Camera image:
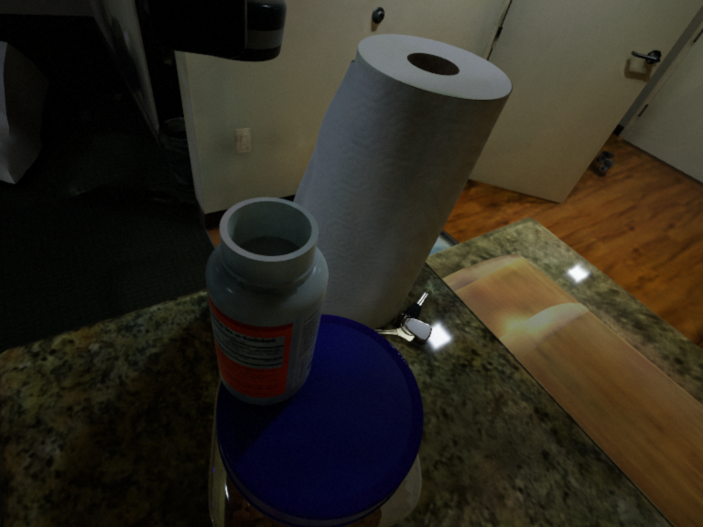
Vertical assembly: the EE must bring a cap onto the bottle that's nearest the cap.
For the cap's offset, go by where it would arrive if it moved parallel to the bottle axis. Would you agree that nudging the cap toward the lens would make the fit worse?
No
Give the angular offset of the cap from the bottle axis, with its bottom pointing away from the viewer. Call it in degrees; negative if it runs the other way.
-1
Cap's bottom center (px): [214, 33]
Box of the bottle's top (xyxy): [219, 196, 318, 261]
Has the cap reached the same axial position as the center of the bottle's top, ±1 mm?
No
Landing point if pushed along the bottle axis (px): [226, 188]
